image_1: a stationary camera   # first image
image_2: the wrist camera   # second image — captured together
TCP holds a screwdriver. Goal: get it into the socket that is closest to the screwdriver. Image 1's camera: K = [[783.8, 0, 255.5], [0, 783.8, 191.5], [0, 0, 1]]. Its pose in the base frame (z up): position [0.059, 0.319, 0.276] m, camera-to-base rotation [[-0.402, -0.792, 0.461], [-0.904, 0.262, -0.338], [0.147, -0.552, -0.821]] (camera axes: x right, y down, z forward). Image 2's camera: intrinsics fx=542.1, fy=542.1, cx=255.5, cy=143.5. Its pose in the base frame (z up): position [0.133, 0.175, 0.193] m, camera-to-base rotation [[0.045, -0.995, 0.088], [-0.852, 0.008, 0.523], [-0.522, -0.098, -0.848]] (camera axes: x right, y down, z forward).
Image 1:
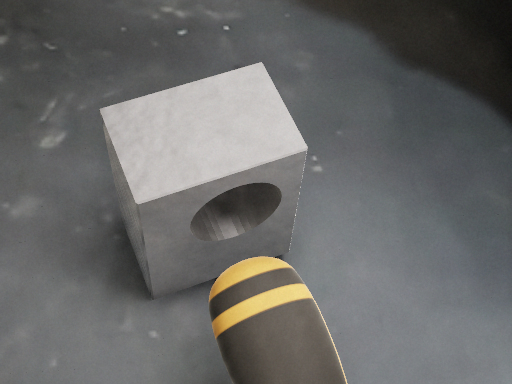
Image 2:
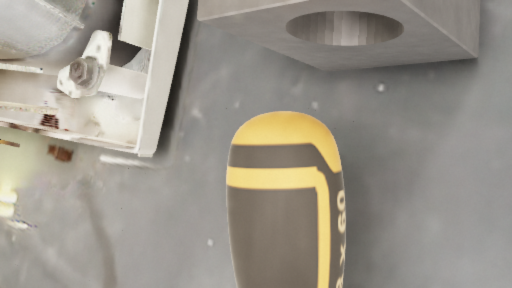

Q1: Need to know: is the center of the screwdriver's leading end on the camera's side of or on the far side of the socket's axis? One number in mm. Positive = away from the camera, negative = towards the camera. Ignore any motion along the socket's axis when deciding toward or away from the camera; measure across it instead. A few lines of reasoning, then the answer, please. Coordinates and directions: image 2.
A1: Image 2: leading end at (281, 111), socket at (343, 29)
Image 1: leading end at (242, 263), socket at (236, 212)
Let g be the gap along the axis, d the offset away from image 2's camera, and s the offset to the right in image 2
s ≈ -16.1 mm
In image 2 it looks 22.0 mm out along the axis: 0.96 g + 0.29 d + 0.01 s = 22.0
In image 1 it looks -4.9 mm across the axis (right is positive): -0.72 d + 0.7 s = -4.9
Solving: g = 25.8 mm, d = -8.8 mm
=> -8.8
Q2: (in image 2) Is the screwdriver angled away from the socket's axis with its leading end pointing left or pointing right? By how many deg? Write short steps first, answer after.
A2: Leading end at (281, 111)
30 mm back along its center line: (284, 220)
If it were straight, that would be at (274, 222)
The difference has a component of 9.2 px right
At about 3.68 px/mm, that's 9.2 / 3.68 = 2.5 mm
Its back end leans asin(2.5 / 30) = 5° that way, so its leading end points left
=> 5° left
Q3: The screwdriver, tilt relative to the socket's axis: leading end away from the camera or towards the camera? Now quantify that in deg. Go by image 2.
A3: 8° towards
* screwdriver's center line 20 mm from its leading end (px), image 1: (266, 323)
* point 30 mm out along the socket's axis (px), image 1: (270, 287)
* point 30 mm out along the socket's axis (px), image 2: (338, 132)
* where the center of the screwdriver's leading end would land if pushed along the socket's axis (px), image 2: (286, 18)
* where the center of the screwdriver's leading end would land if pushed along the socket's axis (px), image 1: (212, 196)
